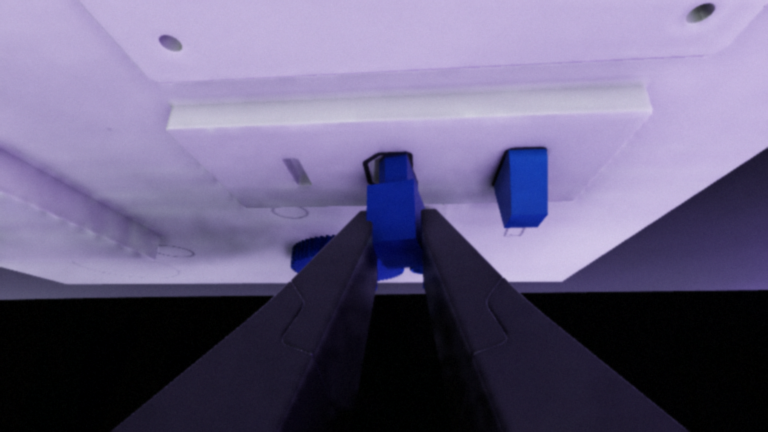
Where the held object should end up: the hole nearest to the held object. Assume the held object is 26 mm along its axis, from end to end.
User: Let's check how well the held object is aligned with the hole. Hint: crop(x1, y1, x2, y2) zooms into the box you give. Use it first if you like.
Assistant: crop(290, 90, 480, 280)
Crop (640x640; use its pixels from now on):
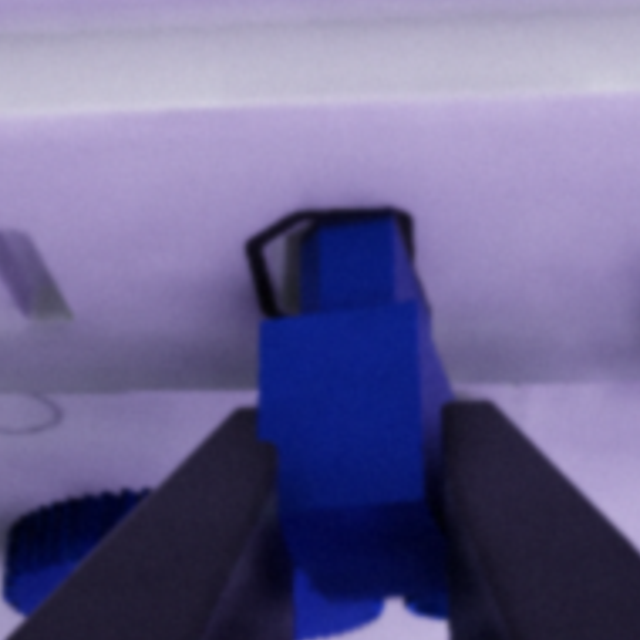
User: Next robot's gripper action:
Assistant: Tilt the held object's tail end 3° farther from the camera, pivoting on its leading end. Move the held object 2.9 mm left and 3.2 mm farther from the camera. Then push it straight in.
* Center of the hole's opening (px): (333, 277)
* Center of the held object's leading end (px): (366, 267)
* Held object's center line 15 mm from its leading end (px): (369, 426)
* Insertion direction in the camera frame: [0.01, -0.92, 0.38]
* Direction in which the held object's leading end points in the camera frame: [0.00, -0.90, 0.43]
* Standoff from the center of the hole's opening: 0.7 mm
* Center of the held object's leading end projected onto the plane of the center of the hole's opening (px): (366, 260)
